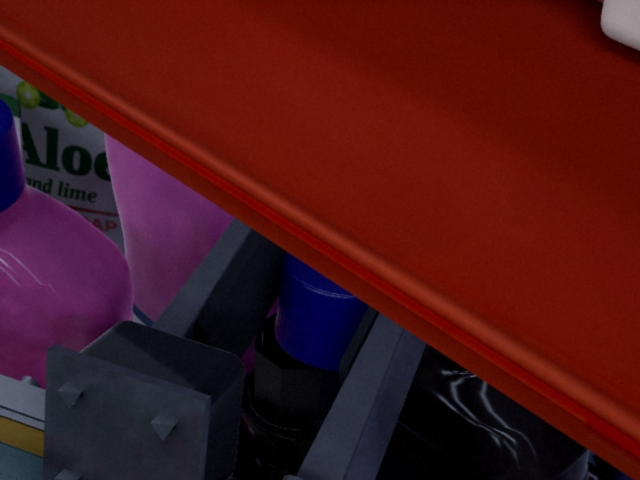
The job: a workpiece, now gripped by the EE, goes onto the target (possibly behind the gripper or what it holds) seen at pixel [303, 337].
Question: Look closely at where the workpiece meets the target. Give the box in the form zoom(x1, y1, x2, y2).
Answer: zoom(180, 190, 470, 480)
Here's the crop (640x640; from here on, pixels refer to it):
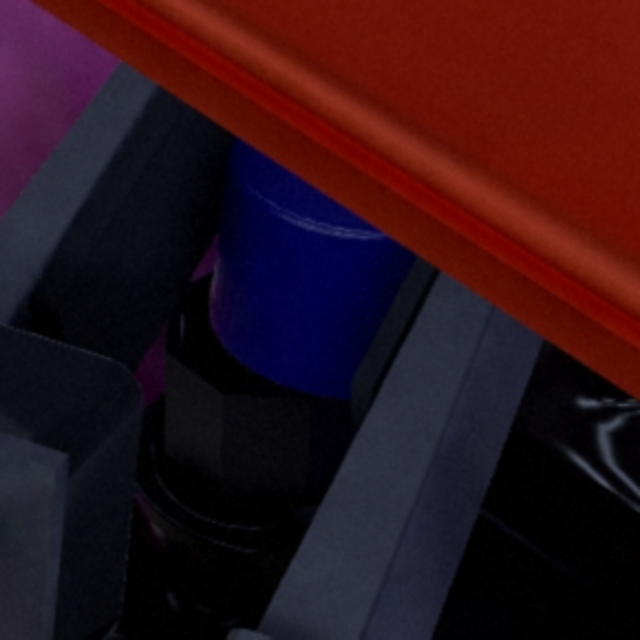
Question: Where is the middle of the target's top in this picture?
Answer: (272, 326)
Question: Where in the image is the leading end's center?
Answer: (348, 318)
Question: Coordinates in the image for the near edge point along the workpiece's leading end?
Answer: (347, 401)
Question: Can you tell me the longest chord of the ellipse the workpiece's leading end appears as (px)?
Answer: 278
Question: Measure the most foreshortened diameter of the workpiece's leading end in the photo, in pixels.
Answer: 157
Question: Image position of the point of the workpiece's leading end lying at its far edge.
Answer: (349, 243)
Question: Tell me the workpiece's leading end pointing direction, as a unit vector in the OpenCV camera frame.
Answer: [-0.08, 0.86, 0.50]
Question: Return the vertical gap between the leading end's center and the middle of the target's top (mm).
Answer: 4.2
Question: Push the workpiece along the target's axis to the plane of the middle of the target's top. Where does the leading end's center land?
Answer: (346, 349)
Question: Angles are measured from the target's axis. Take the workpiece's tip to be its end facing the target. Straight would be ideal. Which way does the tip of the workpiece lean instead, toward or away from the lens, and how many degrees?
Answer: Toward the lens, 6°
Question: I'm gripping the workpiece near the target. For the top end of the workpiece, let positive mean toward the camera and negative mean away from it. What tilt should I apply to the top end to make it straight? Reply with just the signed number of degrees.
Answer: 6
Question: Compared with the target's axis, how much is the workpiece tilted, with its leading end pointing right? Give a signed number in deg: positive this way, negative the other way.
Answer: -2
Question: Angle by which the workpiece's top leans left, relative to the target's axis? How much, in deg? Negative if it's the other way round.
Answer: -2
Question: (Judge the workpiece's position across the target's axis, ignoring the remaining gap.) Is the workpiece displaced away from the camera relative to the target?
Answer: No
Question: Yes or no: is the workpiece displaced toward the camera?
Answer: Yes
